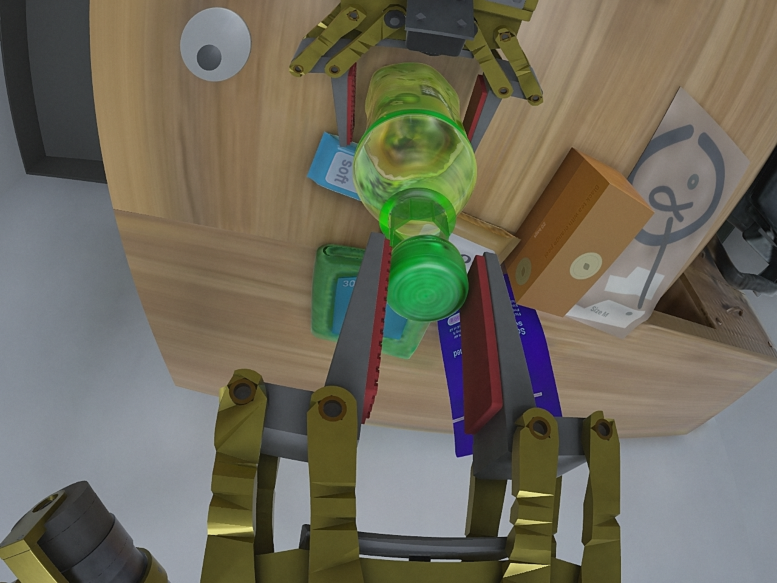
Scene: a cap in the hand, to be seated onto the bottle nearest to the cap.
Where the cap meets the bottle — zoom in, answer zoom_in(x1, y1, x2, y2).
zoom_in(360, 180, 510, 330)
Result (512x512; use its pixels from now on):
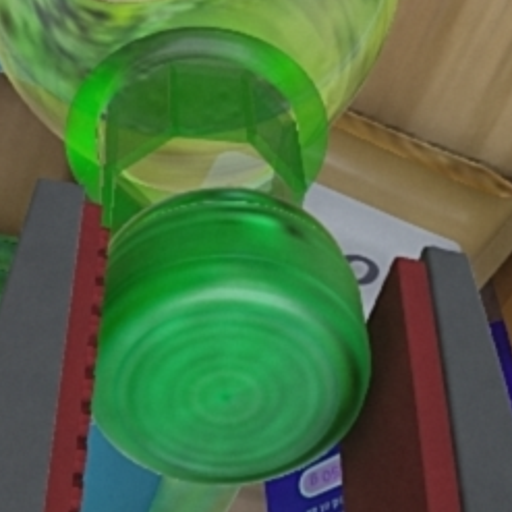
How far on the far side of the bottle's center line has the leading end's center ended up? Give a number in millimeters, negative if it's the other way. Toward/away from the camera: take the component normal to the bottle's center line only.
3.7
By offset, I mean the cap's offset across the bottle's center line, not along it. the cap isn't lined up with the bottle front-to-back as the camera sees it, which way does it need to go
forward, toward the camera
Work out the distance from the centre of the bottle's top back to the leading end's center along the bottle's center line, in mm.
9.8 mm
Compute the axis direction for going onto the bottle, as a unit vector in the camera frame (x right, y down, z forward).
[0.03, -0.72, 0.69]
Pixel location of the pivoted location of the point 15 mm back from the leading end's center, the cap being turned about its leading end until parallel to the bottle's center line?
(228, 391)
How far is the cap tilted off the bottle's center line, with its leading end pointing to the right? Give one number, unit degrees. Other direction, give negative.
1
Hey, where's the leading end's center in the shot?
(222, 292)
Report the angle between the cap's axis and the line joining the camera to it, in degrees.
38 degrees
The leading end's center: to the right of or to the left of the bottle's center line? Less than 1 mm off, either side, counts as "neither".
Right
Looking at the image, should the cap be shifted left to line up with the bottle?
Yes
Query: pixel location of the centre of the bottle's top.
(200, 211)
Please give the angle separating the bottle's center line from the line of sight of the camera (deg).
39 degrees
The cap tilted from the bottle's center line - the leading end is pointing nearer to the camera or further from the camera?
Further
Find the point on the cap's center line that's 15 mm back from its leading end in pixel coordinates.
(225, 383)
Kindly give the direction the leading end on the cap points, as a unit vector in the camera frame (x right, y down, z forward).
[0.05, -0.67, 0.74]
